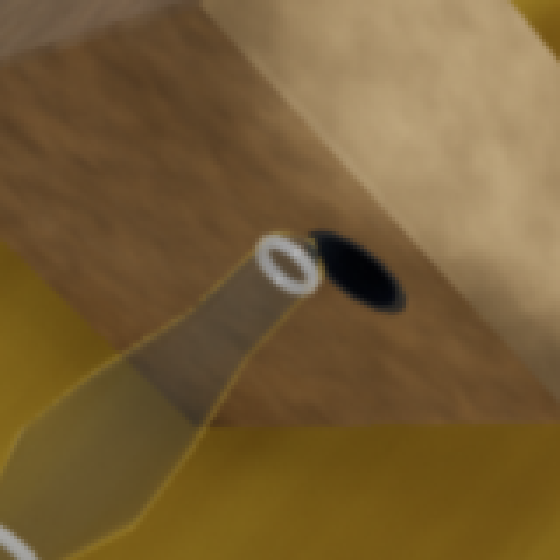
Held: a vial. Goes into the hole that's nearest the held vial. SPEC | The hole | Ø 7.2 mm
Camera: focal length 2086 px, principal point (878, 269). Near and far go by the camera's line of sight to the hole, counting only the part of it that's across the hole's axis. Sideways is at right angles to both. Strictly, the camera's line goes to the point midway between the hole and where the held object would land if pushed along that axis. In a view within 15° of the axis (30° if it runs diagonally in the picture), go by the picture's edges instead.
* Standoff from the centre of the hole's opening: 1.1 mm
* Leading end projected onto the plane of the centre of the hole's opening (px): (322, 228)
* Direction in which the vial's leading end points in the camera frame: [0.44, -0.63, 0.64]
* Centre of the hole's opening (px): (356, 272)
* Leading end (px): (313, 239)
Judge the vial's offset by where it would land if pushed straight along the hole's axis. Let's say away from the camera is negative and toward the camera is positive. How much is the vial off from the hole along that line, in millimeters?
+2.4 mm
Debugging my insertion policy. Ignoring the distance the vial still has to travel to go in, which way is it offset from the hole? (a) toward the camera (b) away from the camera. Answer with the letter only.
a
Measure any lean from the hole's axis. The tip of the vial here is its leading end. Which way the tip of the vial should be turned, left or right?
It should be turned to the left.
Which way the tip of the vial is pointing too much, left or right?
It points too much to the right.
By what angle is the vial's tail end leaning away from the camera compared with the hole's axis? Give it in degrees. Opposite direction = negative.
-8
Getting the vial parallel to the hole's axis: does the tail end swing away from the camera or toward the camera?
Away
